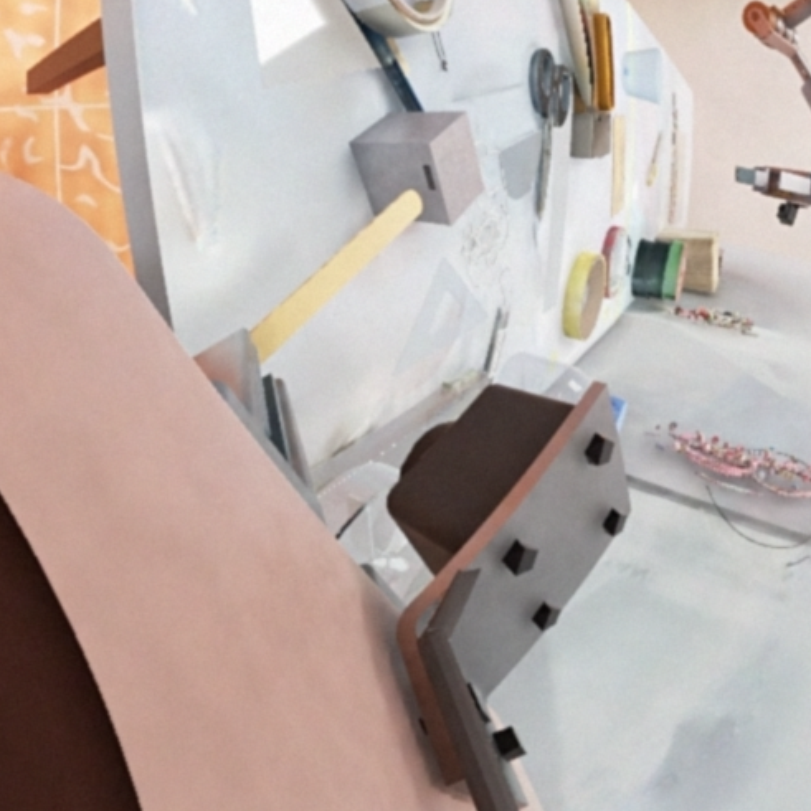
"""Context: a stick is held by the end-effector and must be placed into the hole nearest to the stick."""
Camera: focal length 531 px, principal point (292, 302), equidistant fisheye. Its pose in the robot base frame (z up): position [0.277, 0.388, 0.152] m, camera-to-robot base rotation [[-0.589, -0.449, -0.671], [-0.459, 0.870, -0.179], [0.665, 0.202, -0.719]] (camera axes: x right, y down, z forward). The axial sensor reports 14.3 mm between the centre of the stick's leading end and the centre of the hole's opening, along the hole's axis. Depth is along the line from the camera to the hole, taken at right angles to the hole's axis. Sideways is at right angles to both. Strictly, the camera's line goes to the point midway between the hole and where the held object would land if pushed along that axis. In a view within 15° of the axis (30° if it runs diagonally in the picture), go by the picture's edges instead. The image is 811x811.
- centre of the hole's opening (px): (429, 177)
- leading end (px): (417, 197)
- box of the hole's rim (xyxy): [422, 164, 436, 190]
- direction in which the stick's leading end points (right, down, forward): [0.67, -0.61, 0.42]
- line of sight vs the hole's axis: 44.5 deg
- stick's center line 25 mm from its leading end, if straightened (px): (379, 235)
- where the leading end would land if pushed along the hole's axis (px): (436, 179)
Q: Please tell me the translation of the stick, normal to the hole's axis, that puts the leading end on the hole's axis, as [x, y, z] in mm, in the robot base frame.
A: [0.4, -0.2, -3.4]
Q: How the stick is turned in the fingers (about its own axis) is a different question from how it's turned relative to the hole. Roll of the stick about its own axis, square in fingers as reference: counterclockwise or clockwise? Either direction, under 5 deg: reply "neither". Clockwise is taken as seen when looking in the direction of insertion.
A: neither
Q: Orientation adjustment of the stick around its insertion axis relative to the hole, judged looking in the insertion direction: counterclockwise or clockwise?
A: clockwise
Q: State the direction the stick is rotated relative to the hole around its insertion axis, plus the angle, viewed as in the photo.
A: counterclockwise, 13.6°
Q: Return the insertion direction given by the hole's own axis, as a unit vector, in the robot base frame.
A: [-0.40, -0.92, 0.00]
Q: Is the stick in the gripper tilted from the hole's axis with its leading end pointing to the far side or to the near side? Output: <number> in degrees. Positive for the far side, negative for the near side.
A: -0.7
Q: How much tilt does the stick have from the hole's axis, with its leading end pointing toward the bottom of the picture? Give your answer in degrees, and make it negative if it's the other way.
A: 1.0
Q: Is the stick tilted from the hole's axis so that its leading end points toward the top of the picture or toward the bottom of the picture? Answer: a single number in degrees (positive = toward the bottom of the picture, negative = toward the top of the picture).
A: 1.0
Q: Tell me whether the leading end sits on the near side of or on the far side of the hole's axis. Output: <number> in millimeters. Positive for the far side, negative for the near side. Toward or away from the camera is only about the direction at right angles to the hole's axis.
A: -2.4
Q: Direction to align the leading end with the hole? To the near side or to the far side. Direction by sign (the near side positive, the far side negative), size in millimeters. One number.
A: -2.4
